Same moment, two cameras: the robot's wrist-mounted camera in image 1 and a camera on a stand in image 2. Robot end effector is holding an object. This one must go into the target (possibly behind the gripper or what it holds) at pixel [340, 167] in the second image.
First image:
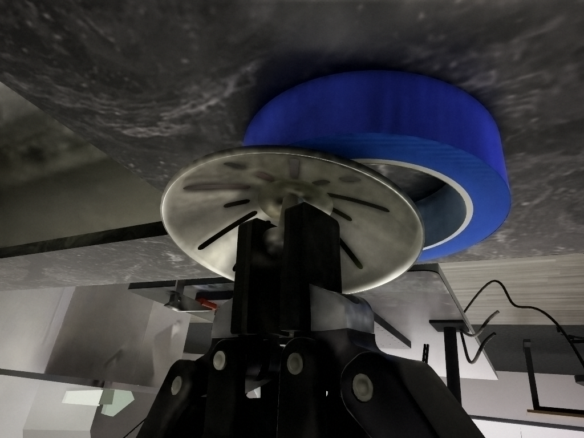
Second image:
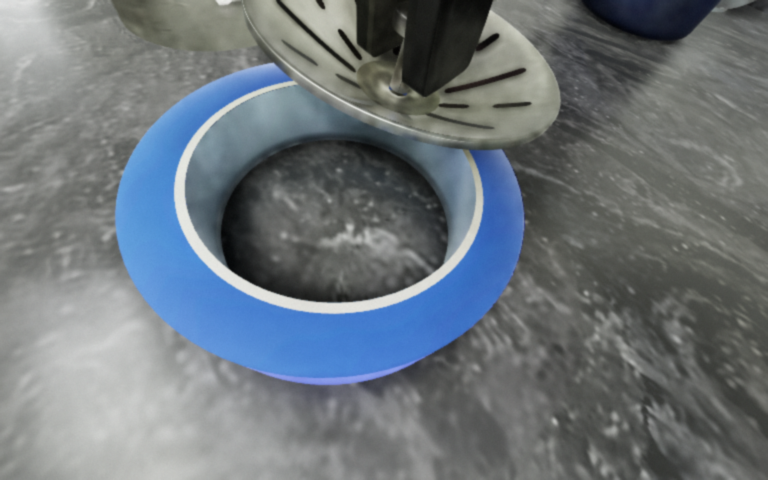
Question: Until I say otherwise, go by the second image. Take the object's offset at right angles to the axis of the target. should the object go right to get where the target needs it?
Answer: no
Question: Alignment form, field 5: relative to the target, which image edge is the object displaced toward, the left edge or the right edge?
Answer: Right edge
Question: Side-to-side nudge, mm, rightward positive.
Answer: -14.0 mm
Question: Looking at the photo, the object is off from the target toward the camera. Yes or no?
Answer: No
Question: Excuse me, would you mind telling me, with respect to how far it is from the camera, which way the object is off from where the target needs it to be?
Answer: Too far from the camera
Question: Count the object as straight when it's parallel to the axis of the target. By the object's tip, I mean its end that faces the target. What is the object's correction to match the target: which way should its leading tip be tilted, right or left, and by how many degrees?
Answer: Right, 7.2 degrees
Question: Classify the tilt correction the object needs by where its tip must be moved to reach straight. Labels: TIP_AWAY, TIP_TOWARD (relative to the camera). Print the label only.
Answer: TIP_AWAY
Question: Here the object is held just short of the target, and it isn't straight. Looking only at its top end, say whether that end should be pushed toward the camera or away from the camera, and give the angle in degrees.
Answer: Toward the camera, 2.2°
